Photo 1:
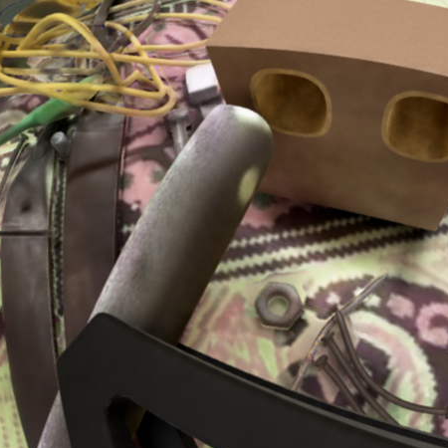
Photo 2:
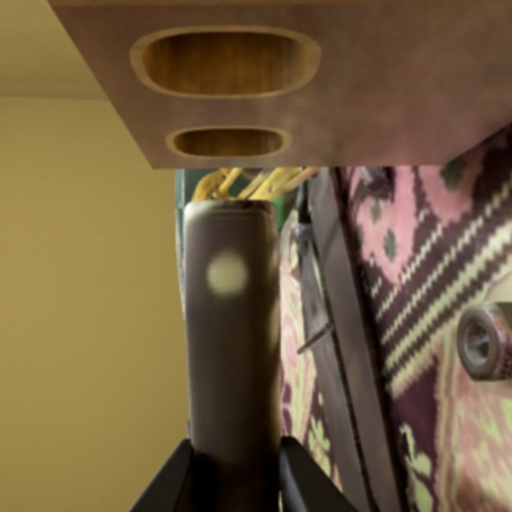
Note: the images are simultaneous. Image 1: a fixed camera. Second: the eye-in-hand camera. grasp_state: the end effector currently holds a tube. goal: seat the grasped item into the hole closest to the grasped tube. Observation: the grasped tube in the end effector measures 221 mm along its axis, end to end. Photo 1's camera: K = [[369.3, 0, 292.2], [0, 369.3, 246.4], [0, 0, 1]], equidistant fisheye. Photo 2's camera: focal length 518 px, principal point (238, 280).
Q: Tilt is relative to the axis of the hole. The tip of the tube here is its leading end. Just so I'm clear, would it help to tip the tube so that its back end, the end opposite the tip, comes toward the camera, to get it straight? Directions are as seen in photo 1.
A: Yes

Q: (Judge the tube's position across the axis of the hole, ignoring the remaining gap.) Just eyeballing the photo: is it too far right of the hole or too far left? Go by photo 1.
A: It's too far left.

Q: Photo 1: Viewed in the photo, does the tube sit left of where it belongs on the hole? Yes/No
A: Yes

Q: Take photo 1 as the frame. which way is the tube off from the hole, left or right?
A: left

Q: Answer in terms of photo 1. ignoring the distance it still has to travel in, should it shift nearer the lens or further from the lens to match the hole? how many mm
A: nearer the lens, 3.4 mm

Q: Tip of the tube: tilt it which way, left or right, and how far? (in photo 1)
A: 6° to the left
